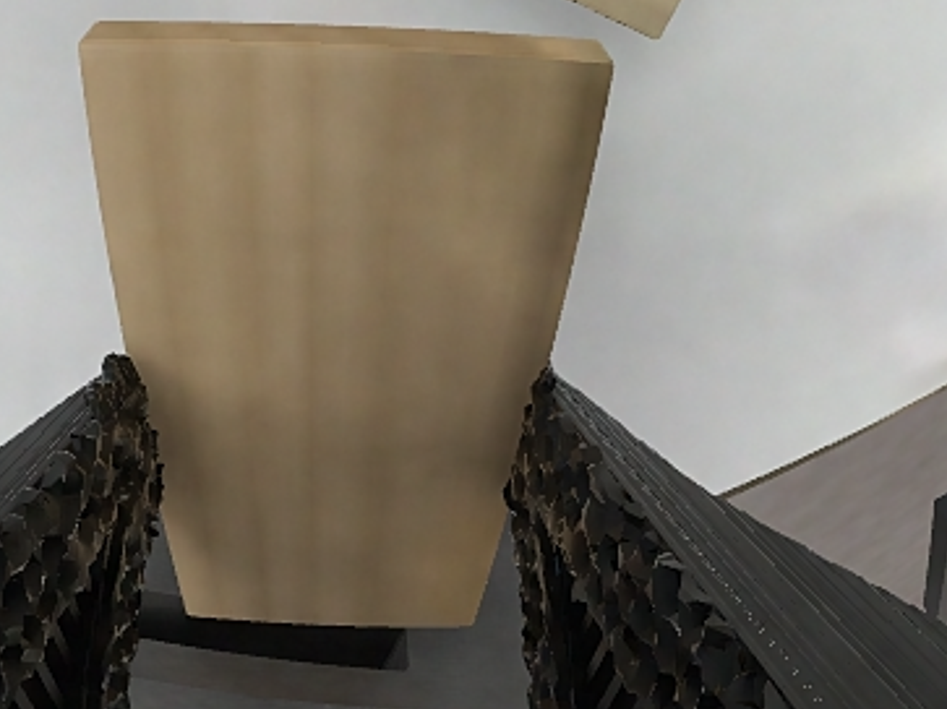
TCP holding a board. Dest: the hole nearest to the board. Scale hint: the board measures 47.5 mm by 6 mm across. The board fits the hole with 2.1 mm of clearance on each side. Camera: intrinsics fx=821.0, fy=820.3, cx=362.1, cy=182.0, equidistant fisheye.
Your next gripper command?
Swing the board's back end 10° right and 7° farther from the camera, pivoting on its leading end. Shift the board 9.5 mm left and 2.8 mm closer to the camera. Then push it straight in.
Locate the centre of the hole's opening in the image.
[262, 632]
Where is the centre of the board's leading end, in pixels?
[330, 611]
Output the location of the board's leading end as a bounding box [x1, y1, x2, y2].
[186, 587, 473, 628]
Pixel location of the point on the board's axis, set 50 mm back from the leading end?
[334, 418]
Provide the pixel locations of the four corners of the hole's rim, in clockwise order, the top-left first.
[119, 584], [406, 624], [409, 671], [109, 632]
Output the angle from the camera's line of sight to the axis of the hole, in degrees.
31°
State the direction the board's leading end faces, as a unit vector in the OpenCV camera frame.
[-0.04, 0.85, 0.53]
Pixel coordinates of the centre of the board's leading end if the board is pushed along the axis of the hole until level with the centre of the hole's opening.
[319, 638]
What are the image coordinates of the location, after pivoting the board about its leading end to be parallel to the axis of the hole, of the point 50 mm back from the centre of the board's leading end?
[410, 404]
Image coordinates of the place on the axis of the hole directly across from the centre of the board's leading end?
[270, 605]
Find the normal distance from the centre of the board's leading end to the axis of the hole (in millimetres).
9.9 mm
